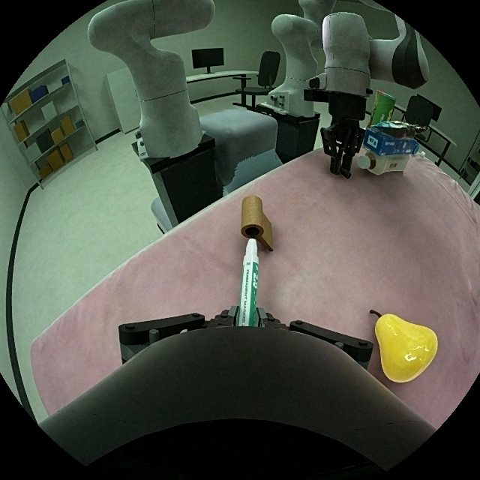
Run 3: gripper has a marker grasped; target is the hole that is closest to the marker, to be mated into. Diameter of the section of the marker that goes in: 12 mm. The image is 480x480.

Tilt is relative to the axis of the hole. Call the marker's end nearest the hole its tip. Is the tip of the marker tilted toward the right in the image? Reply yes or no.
yes

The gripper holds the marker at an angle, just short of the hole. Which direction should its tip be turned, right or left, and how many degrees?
Left, 3 degrees

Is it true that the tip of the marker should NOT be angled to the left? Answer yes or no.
no
